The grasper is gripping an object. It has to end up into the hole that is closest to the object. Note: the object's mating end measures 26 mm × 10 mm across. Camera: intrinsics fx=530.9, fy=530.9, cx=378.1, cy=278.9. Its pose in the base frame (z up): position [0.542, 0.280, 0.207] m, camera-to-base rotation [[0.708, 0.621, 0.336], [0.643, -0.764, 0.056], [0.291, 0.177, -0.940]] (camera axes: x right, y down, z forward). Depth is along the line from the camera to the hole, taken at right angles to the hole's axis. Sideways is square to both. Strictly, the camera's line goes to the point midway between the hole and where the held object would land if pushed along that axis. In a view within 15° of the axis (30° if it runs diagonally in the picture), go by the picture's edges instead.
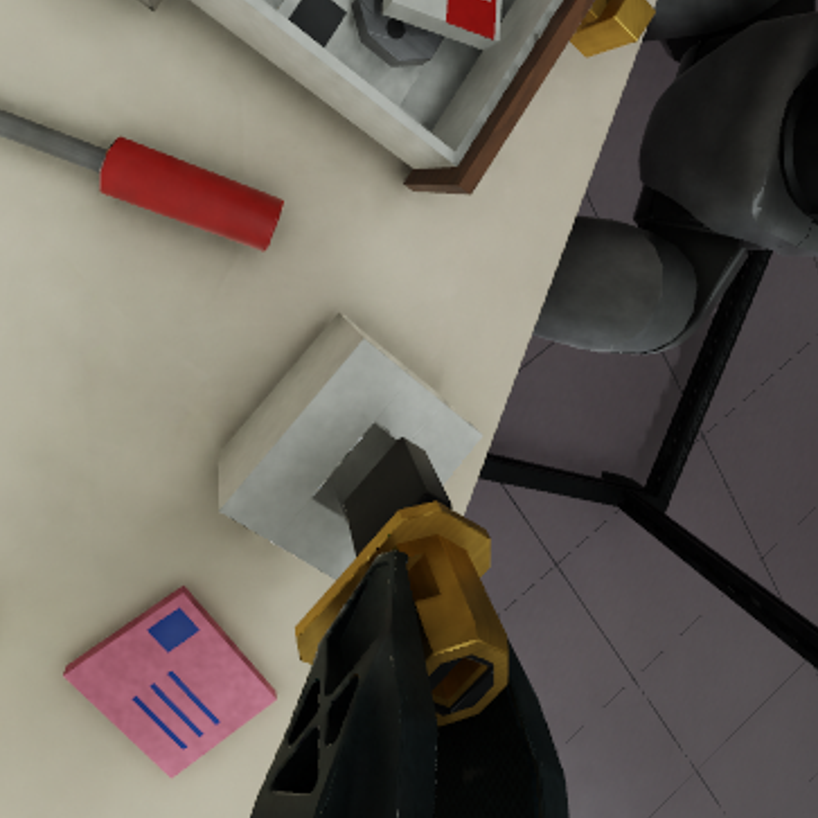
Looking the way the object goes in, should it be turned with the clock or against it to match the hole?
With it
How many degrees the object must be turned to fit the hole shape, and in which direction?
4° clockwise
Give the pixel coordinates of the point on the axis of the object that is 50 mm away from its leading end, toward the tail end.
(444, 648)
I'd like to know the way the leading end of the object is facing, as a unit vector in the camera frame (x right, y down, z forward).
[-0.22, -0.32, 0.92]
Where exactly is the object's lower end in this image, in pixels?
(383, 475)
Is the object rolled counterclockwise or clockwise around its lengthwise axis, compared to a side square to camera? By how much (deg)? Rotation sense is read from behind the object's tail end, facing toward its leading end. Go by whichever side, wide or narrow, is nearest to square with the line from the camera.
Counterclockwise, 34 degrees
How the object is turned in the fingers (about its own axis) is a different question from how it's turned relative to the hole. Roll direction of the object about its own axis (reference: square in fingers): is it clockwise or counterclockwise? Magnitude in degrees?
Counterclockwise, 1 degree
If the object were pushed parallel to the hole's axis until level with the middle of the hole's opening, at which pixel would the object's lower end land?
(365, 444)
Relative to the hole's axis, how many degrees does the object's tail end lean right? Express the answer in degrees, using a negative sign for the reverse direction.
-7
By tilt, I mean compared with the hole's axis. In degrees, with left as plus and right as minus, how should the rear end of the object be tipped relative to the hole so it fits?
-7°
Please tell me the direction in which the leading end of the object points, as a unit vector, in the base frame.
[-0.05, 0.15, -0.99]
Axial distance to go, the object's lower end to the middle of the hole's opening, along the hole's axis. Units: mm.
18.7 mm
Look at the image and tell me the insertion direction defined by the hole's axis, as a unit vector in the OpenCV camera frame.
[-0.29, -0.18, 0.94]
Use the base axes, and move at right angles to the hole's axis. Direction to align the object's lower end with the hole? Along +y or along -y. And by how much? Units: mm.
-y, 7.7 mm
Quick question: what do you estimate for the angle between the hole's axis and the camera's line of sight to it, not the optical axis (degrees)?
34 degrees
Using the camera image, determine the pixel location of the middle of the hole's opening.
(360, 471)
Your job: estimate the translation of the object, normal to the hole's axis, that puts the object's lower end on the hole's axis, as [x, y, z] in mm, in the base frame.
[4.5, -7.7, 0.0]
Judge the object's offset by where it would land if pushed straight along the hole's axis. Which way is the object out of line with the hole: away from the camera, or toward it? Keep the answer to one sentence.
It is out of line toward the camera.
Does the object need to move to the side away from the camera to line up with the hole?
Yes
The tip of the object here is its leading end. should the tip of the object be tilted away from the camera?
yes
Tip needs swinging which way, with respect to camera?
Away from the camera.
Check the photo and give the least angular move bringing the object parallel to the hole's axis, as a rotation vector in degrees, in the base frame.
[-9, -3, 0]
